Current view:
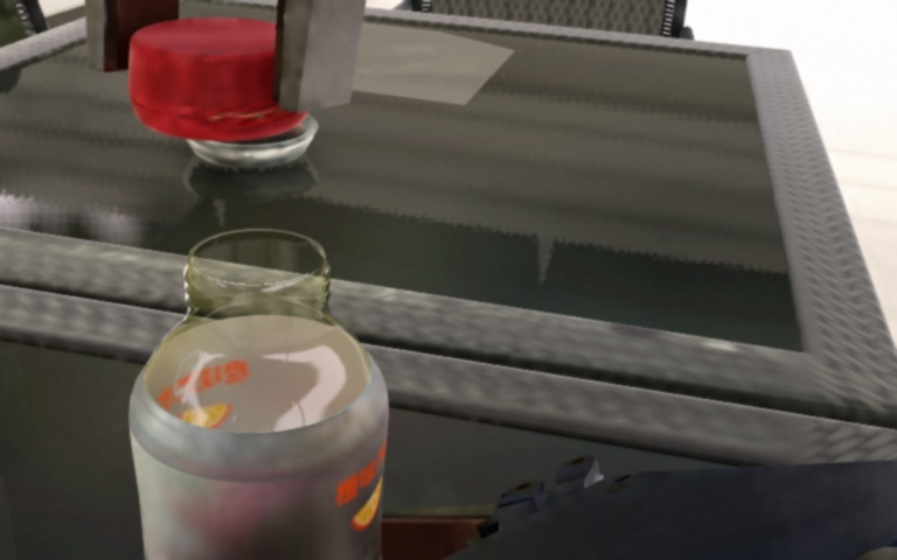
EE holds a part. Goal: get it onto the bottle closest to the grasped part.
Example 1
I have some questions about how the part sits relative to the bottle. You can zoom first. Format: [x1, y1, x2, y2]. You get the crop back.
[70, 0, 510, 440]
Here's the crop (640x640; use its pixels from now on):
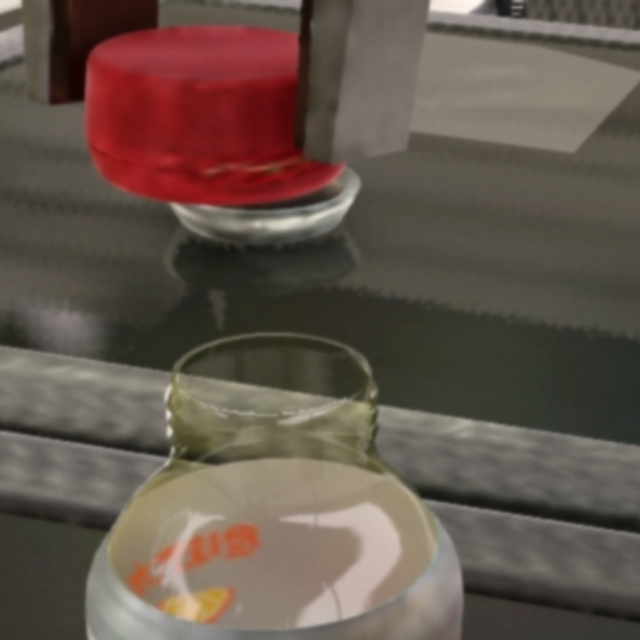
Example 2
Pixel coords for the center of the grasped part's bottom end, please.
[222, 168]
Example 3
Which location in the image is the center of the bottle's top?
[272, 372]
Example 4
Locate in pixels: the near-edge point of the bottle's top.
[275, 417]
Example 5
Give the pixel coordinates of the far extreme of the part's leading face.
[223, 132]
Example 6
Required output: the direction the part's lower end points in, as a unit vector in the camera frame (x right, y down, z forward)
[-0.06, 0.89, 0.45]
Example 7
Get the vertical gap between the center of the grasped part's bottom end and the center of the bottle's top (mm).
25.8 mm
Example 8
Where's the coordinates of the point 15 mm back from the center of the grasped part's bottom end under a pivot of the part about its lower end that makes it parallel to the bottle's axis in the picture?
[218, 70]
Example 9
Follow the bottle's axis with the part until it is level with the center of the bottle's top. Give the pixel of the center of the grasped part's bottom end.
[229, 323]
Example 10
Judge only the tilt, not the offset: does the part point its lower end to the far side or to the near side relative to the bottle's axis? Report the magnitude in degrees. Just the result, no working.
far side, 0.5 deg
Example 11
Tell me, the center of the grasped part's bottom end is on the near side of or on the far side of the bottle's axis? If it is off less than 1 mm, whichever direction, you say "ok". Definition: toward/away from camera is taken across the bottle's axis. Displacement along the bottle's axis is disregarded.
far side
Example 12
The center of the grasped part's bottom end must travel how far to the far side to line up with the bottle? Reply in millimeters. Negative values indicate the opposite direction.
-18.9
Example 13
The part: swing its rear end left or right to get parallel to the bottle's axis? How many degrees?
right, 0.2 deg
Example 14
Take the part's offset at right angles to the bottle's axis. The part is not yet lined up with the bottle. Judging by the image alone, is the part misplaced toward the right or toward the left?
Toward the left
